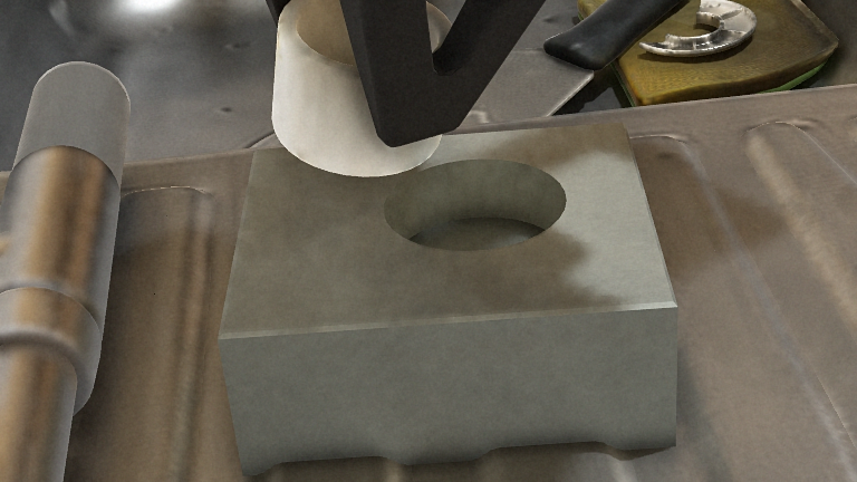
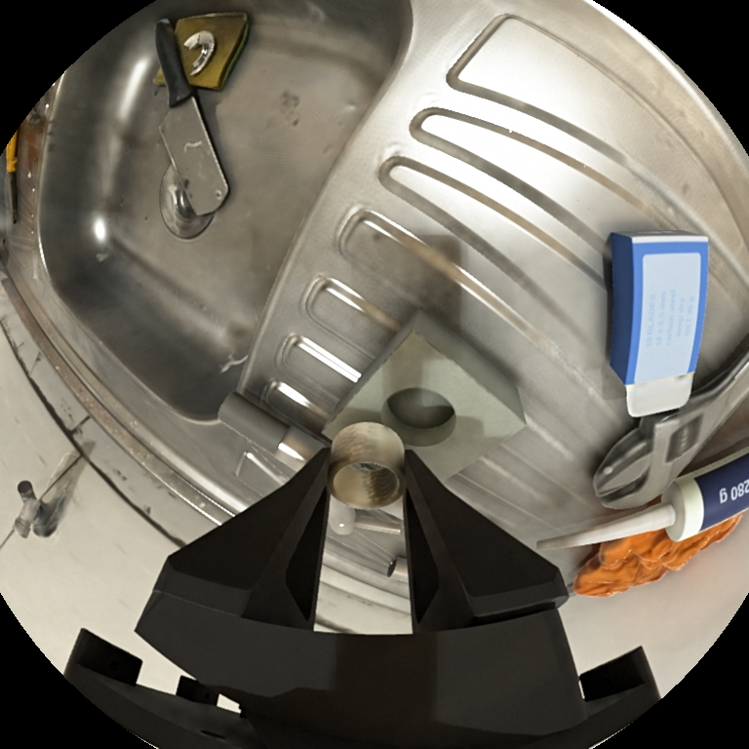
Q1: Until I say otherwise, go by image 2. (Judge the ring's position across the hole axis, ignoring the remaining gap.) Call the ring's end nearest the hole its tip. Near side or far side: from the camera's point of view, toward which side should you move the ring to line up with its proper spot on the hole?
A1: Near side
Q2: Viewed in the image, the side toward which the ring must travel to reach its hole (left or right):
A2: Right
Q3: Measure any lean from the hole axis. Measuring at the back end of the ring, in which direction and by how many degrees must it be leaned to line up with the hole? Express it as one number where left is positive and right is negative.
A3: +12°
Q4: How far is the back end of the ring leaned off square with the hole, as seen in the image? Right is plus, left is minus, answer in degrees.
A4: 12°
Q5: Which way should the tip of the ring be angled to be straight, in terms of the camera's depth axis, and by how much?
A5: Toward the camera, 7°
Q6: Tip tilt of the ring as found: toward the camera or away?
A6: As found, the tip is tilted 7° away from the camera.
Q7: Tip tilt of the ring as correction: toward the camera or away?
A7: As correction, the tip should be tilted 7° toward the camera.
